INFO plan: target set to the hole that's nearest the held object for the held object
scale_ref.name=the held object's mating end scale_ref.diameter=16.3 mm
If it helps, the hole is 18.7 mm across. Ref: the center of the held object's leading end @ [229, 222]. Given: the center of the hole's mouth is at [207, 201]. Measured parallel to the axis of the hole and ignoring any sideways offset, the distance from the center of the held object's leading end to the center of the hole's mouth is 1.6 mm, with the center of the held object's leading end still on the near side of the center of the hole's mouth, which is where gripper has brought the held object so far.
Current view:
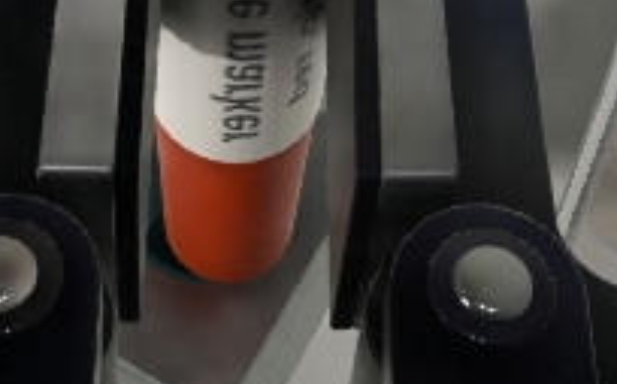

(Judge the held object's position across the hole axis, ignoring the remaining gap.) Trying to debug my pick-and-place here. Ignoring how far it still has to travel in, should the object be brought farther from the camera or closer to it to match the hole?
Farther

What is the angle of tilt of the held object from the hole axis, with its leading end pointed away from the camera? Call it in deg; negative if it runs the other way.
0
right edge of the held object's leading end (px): [292, 224]
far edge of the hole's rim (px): [210, 132]
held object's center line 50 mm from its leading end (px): [240, 9]
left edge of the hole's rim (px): [131, 199]
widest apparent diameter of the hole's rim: 152 px
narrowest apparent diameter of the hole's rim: 142 px
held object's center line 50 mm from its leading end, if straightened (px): [240, 11]
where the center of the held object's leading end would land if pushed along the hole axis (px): [228, 227]
